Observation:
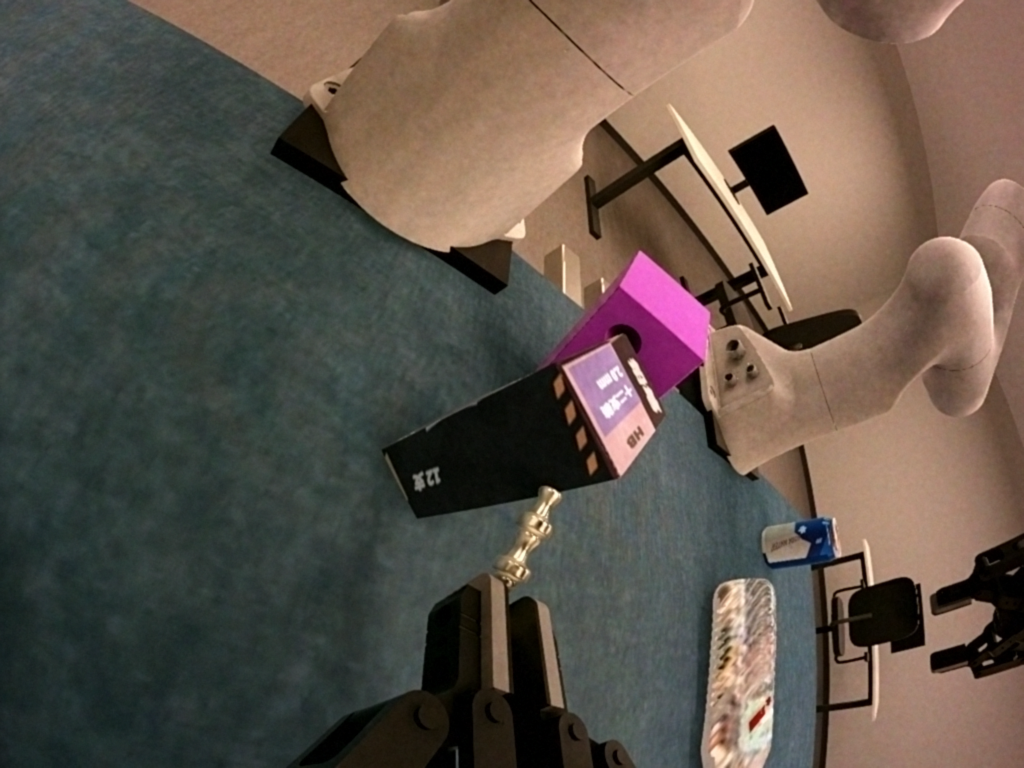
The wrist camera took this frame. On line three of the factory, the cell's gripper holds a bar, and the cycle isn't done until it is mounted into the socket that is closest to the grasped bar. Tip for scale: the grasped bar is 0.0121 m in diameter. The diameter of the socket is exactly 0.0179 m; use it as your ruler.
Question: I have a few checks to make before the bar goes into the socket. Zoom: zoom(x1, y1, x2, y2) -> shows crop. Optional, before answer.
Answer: zoom(360, 260, 730, 630)
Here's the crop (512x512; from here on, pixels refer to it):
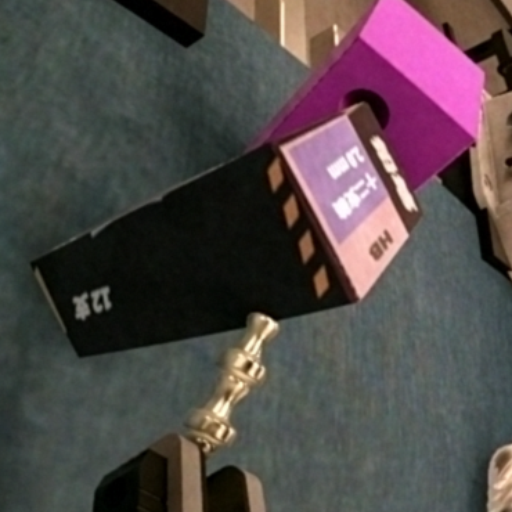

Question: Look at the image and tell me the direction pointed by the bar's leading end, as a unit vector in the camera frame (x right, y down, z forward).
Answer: [0.46, -0.78, 0.43]

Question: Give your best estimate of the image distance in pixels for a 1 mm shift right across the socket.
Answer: 2.9

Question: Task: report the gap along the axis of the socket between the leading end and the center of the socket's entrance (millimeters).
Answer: 90.6 mm

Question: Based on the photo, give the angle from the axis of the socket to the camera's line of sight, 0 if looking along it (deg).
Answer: 31.0°

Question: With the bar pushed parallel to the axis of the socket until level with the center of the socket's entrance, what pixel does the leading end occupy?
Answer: [356, 127]

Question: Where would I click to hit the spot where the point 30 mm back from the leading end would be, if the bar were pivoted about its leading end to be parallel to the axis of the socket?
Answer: [214, 418]

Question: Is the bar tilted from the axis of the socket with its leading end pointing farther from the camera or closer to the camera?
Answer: Closer

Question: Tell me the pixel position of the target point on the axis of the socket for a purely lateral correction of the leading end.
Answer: [274, 301]

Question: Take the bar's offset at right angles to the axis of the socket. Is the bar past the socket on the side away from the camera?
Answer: Yes

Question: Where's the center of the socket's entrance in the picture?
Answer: [363, 112]

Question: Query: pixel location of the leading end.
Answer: [266, 317]
